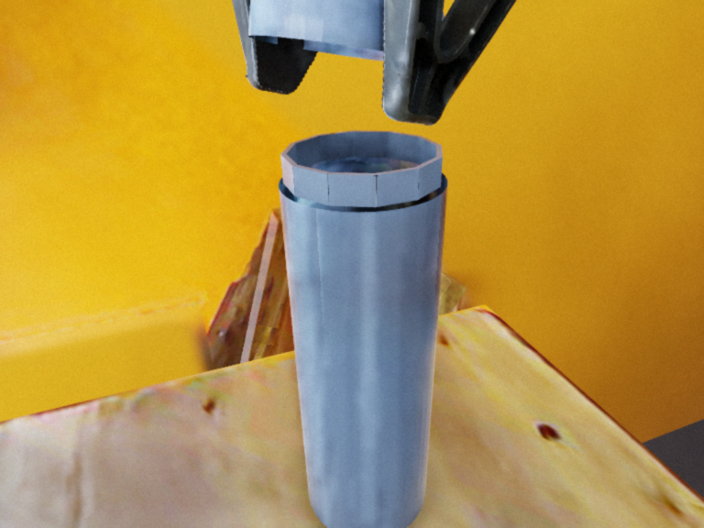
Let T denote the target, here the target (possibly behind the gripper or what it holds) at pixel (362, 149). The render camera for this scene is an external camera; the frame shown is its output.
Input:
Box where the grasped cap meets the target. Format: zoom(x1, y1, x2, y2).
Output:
zoom(170, 0, 560, 390)
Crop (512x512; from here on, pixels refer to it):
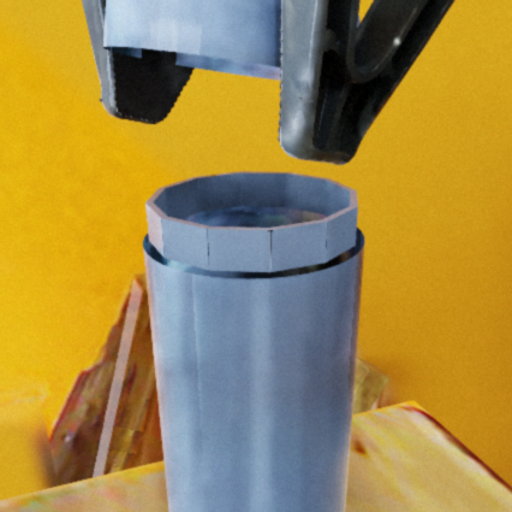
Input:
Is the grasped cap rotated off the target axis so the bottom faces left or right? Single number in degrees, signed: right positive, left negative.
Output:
-9
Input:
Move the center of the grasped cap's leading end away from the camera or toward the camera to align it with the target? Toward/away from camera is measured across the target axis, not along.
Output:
Away
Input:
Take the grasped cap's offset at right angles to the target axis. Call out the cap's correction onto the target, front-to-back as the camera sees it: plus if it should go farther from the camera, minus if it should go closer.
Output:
+1 mm
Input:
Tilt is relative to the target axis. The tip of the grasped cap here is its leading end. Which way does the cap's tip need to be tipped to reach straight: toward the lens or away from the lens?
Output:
Away from the lens, by 9°.
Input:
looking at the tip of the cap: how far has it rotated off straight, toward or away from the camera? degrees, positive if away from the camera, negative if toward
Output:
-9°
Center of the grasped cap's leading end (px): [230, 68]
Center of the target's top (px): [252, 196]
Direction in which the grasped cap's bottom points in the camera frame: [-0.14, 0.93, 0.34]
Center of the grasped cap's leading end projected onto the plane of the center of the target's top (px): [234, 199]
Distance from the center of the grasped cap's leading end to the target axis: 4 mm
